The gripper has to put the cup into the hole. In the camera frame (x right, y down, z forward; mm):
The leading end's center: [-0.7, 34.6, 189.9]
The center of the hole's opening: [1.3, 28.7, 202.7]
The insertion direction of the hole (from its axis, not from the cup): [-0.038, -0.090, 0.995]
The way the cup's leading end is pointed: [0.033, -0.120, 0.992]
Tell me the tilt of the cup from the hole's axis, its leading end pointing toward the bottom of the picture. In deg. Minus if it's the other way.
-2
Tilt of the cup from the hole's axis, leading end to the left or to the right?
Right
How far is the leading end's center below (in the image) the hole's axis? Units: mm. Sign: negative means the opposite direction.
4.7
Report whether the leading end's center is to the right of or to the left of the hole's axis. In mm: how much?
Left, 2.6 mm
